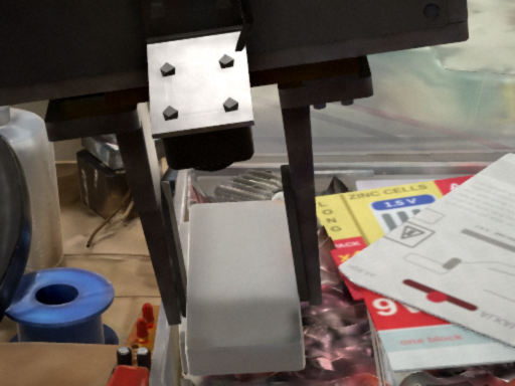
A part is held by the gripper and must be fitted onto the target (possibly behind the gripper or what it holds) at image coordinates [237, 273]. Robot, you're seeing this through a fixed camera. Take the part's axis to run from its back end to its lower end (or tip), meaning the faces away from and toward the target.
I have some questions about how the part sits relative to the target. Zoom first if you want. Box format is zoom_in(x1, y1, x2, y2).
zoom_in(150, 136, 400, 386)
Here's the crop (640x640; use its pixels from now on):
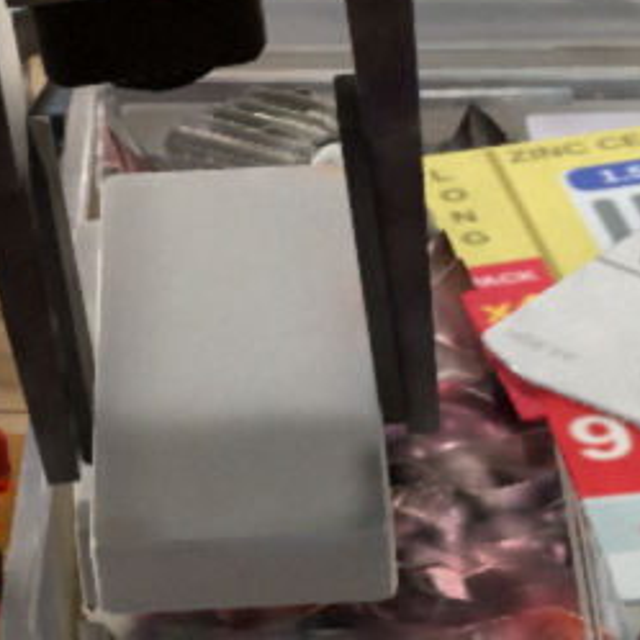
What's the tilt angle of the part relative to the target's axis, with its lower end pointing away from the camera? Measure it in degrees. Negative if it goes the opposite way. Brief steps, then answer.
Lower end at (242, 404)
10 mm back along its center line: (239, 339)
If it were straight, that would be at (239, 336)
The difference has a component of 2.5 px nearer to the camera
At about 3.97 px/mm, that's 2.5 / 3.97 = 0.6 mm
Its back end leans asin(0.6 / 10) = 3° that way, so its lower end points further from the camera
So: +3
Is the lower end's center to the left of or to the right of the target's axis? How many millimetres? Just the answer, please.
Right, 2.3 mm
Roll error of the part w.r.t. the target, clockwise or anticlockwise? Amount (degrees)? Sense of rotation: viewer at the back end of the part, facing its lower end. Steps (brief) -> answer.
Across its lower end, its midline runs from (103, 410) to (381, 399)
Matched to the target, that would run from (103, 412) to (381, 397)
So it's rolled about 1° clockwise
So: Clockwise, 1°
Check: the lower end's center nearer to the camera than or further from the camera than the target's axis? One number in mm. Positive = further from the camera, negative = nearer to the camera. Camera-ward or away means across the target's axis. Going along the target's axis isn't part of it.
-30.1
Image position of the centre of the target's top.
(223, 352)
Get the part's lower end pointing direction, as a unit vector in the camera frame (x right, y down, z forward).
[0.04, 0.86, 0.51]
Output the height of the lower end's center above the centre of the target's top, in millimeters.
9.7 mm
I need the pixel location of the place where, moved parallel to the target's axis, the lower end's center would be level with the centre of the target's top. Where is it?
(245, 469)
